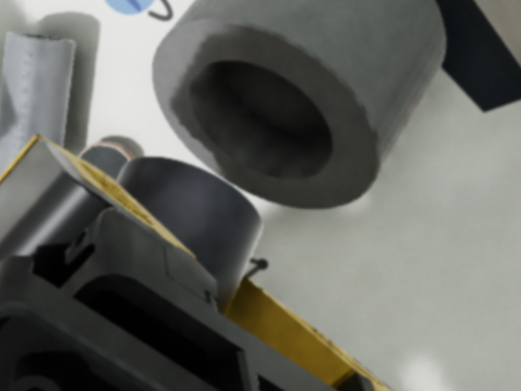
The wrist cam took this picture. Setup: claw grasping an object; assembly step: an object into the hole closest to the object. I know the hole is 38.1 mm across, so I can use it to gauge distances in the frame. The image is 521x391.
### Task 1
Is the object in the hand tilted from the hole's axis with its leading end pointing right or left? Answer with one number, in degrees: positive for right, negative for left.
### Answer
-9
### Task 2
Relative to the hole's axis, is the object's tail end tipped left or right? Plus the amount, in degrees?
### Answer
right, 9 degrees
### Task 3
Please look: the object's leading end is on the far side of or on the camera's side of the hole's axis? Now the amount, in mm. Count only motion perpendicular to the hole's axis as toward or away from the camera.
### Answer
0 mm
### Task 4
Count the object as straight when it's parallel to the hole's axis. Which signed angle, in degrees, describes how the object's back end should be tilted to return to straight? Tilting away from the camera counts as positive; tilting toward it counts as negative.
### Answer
-5°
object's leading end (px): (191, 200)
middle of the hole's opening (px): (258, 122)
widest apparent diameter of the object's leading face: 152 px
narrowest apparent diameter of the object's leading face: 63 px
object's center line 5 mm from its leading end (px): (182, 218)
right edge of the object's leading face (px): (259, 234)
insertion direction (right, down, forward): [0.54, -0.70, 0.47]
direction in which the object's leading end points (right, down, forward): [0.42, -0.81, 0.40]
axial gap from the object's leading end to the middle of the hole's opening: 28 mm
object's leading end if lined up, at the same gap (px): (200, 206)
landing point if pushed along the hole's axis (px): (250, 116)
